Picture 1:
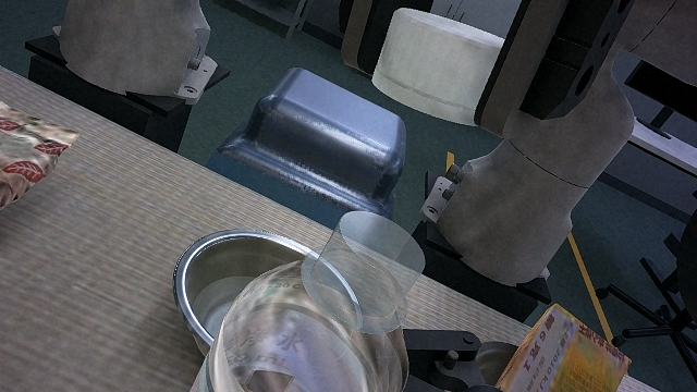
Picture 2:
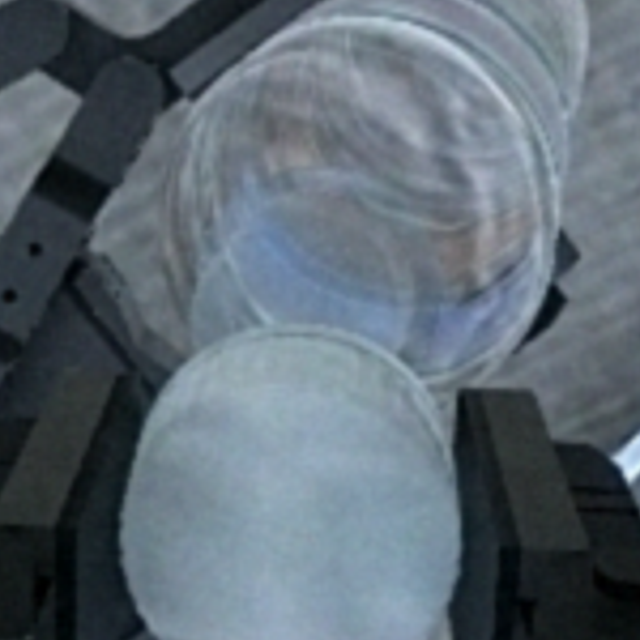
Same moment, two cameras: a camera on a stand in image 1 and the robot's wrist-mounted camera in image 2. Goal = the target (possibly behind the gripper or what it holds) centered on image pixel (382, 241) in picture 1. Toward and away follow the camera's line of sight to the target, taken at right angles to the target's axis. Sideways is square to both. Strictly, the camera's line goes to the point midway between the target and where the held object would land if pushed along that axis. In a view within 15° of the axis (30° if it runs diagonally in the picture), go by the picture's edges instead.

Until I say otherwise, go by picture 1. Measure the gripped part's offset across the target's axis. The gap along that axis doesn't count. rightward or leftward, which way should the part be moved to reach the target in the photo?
rightward

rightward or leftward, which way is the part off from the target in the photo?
leftward

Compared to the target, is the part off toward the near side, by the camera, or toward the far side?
Toward the far side, 3.6 mm.

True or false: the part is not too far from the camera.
False

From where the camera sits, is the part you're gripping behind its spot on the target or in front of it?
Behind

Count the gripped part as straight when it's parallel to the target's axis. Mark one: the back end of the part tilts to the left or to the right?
left

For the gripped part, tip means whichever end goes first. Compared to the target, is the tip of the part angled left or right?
Right.
